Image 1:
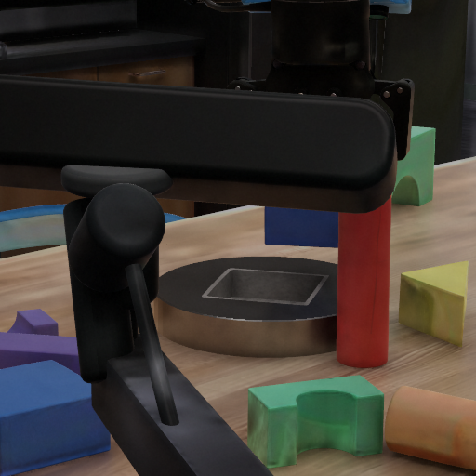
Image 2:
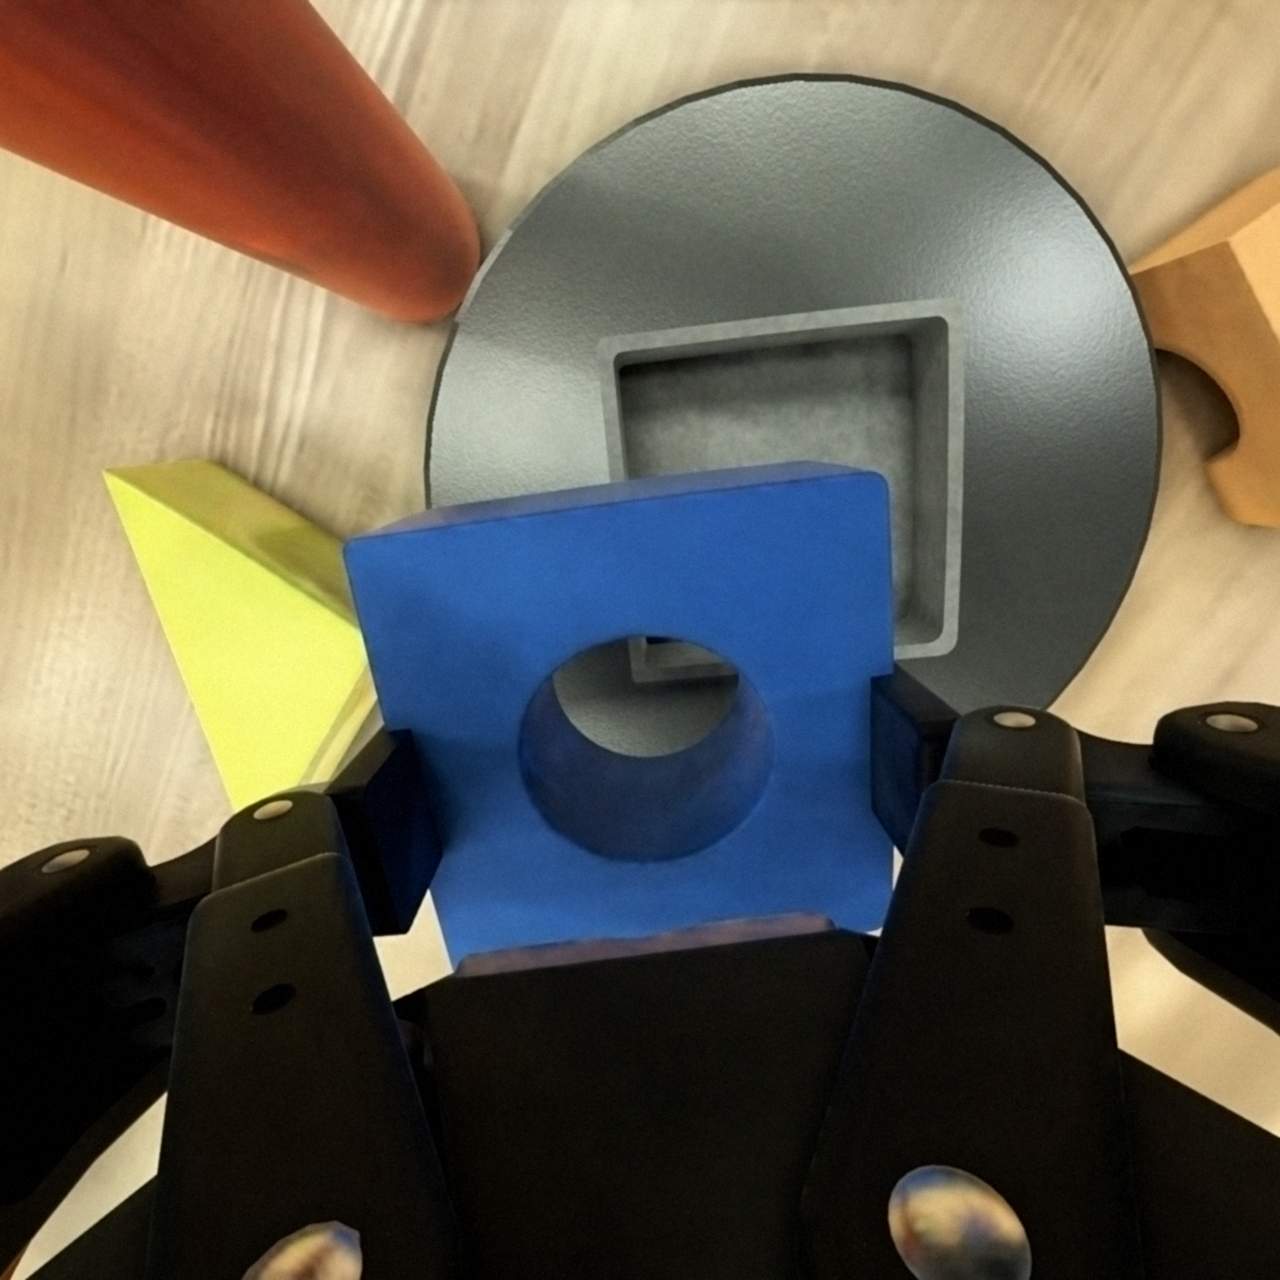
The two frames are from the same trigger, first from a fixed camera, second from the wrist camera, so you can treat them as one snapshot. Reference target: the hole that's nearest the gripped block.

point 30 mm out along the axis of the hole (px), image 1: (266, 248)
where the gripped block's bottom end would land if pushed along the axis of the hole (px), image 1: (319, 279)
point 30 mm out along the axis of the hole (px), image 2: (814, 514)
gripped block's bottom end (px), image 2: (643, 670)
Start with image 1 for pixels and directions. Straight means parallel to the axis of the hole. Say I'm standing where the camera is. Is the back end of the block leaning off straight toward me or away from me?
Away
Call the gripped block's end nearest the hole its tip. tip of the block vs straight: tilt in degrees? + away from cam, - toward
-3°
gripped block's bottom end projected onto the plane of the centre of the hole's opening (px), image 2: (646, 627)
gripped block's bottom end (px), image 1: (320, 236)
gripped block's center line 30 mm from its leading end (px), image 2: (644, 734)
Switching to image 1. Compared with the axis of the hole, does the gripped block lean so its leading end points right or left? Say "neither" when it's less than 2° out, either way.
neither
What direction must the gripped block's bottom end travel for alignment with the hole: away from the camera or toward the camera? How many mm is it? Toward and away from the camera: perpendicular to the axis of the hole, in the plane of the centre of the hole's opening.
toward, 19.0 mm
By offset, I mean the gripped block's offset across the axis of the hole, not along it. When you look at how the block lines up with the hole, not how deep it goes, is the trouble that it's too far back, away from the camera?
Yes
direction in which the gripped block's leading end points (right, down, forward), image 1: [0.00, 0.98, 0.21]
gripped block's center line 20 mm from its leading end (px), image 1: (320, 211)
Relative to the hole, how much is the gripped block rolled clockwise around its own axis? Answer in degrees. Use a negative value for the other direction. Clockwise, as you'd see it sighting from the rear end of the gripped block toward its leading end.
-1
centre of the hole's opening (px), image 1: (266, 285)
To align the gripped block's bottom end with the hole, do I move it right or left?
left
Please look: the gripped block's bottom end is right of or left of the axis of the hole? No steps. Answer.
right
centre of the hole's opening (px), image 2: (786, 504)
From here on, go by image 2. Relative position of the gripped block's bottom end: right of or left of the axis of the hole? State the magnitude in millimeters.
left, 33.7 mm
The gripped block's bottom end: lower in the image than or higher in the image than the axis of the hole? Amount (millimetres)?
lower, 31.0 mm
